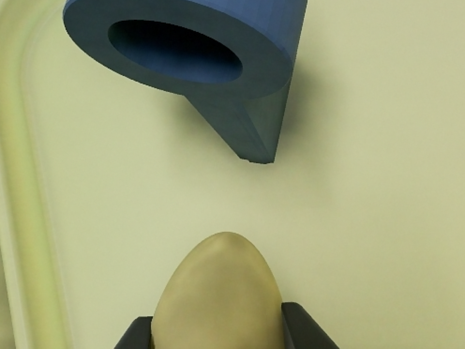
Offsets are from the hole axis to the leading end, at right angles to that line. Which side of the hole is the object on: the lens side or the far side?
the far side

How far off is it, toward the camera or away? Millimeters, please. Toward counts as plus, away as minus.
-3.8 mm

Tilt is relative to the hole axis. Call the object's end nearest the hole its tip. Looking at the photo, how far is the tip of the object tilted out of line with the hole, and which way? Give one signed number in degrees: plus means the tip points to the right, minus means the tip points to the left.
-8°

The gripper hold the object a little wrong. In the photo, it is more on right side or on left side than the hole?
Right side

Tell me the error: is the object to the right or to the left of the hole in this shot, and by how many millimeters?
To the right, 16.4 millimeters

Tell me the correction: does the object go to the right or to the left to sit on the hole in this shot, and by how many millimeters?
To the left, 16.4 millimeters

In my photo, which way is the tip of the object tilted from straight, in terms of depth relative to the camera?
Away from the camera

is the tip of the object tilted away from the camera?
yes
